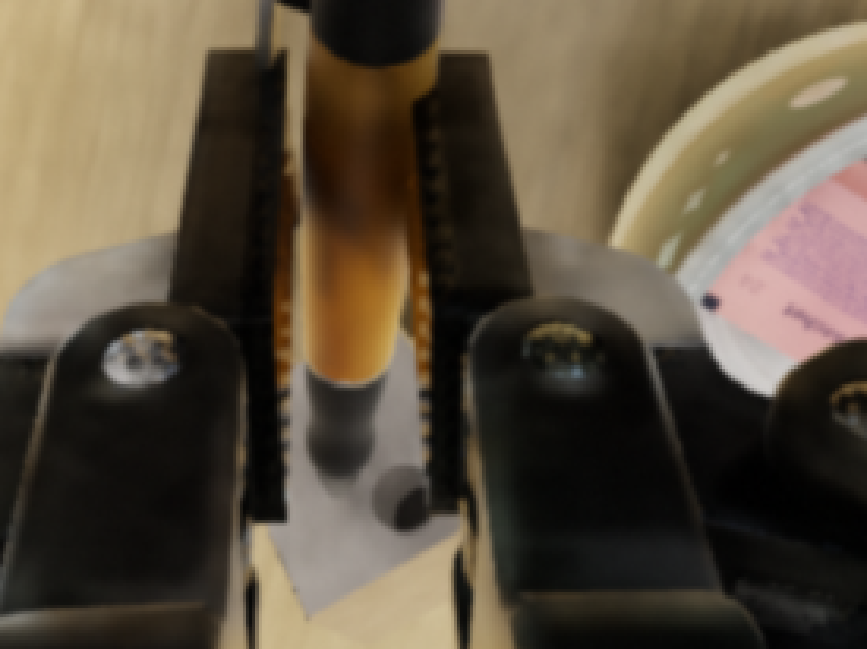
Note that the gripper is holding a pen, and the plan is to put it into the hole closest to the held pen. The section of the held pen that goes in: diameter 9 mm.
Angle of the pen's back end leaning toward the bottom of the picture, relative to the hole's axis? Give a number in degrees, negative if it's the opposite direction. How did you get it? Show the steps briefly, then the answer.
Leading end at (336, 491)
50 mm back along its center line: (347, 353)
If it were straight, that would be at (235, 409)
The difference has a component of 55.8 px toward the top of the picture
At about 7.88 px/mm, that's 55.8 / 7.88 = 7.1 mm
Its back end leans asin(7.1 / 50) = 8° that way, so its leading end points toward the bottom of the picture
So: -8
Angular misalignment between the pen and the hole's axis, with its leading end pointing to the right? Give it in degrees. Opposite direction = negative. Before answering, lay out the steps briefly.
Leading end at (336, 491)
50 mm back along its center line: (347, 353)
If it were straight, that would be at (235, 409)
The difference has a component of 105.0 px to the right
At about 7.84 px/mm, that's 105.0 / 7.84 = 13.4 mm
Its back end leans asin(13.4 / 50) = 16° that way, so its leading end points to the left
So: -16
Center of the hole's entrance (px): (403, 498)
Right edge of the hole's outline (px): (436, 496)
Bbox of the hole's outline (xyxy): [371, 464, 436, 531]
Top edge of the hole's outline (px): (404, 464)
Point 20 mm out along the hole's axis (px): (375, 470)
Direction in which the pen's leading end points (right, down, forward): [-0.08, 0.54, 0.84]
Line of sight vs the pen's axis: 20°
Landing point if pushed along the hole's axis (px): (342, 496)
